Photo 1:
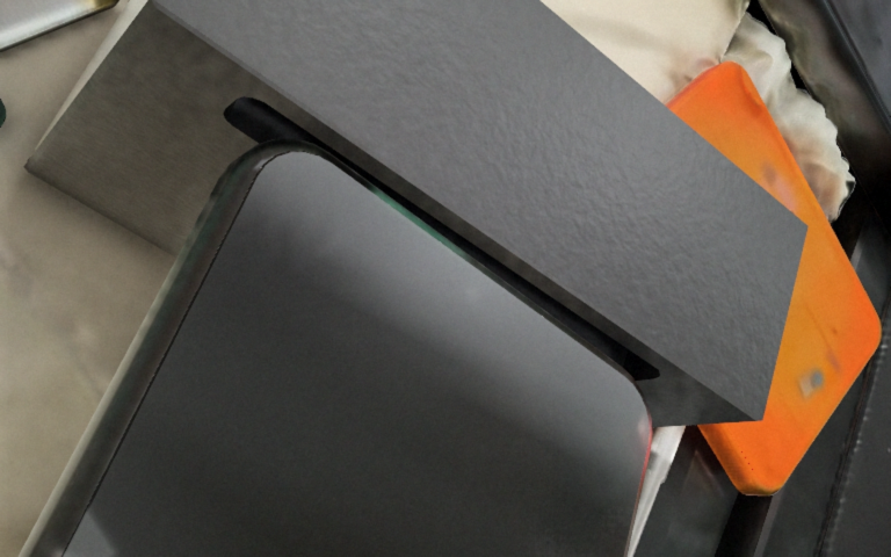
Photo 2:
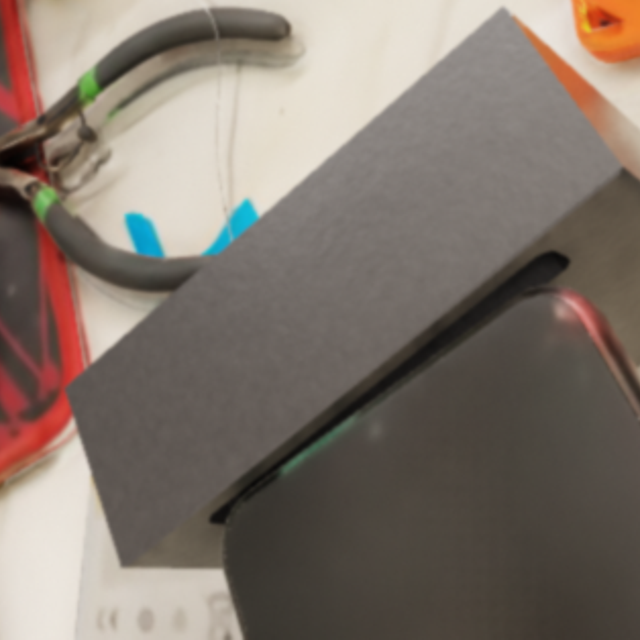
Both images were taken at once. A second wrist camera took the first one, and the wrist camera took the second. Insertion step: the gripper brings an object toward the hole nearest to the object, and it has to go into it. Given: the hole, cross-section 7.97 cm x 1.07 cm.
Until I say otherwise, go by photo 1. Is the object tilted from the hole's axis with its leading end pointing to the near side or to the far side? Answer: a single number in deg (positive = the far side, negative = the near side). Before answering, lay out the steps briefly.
Leading end at [476, 272]
30 mm back along its center line: [410, 460]
If it were straight, that would be at [402, 463]
The difference has a component of 5.0 px to the near side
At about 1.74 px/mm, that's 5.0 / 1.74 = 2.9 mm
Its tail end leans asin(2.9 / 30) = 6° that way, so its leading end points to the far side
=> 6

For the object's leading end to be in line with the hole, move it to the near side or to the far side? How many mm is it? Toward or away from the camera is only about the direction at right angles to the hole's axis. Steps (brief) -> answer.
Photo 1: leading end at [476, 272], hole at [461, 256]
Photo 2: leading end at [387, 398], hole at [383, 395]
Let g be the gap along the axis, d the offset away from photo 1's camera, and s the offset to the right in photo 1
s ≈ 2.9 mm
In photo 1 it looks 1.3 mm out along the axis: 0.91 g + 0.42 d = 1.3
In photo 2 it looks 0.4 mm across the axis (right is positive): 0.79 d + 0.62 s = 0.4
Solving: g = 2.2 mm, d = -1.8 mm
=> 1.8 mm to the far side

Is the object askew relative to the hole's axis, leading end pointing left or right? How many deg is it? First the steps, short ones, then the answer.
Leading end at [476, 272]
30 mm back along its center line: [410, 460]
If it were straight, that would be at [402, 463]
The difference has a component of 6.6 px right
At about 7.58 px/mm, that's 6.6 / 7.58 = 0.9 mm
Its tail end leans asin(0.9 / 30) = 2° that way, so its leading end points left
=> 2° left

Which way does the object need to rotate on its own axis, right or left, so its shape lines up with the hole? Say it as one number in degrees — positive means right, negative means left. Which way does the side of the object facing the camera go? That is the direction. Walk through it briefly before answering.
Across its leading end, its midline runs from [287, 135] to [630, 384]
Matched to the hole, that would run from [282, 138] to [636, 382]
So it's rolled about 2° right
=> -2
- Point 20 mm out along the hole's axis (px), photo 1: [413, 377]
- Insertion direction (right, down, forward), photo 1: [0.34, -0.85, 0.40]
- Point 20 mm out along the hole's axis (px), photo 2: [434, 498]
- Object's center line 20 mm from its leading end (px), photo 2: [432, 504]
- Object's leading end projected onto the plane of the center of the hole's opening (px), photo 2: [381, 387]
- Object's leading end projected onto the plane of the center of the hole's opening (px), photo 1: [481, 259]

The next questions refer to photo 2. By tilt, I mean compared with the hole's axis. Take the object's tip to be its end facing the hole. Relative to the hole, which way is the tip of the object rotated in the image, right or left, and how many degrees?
Right, 3 degrees
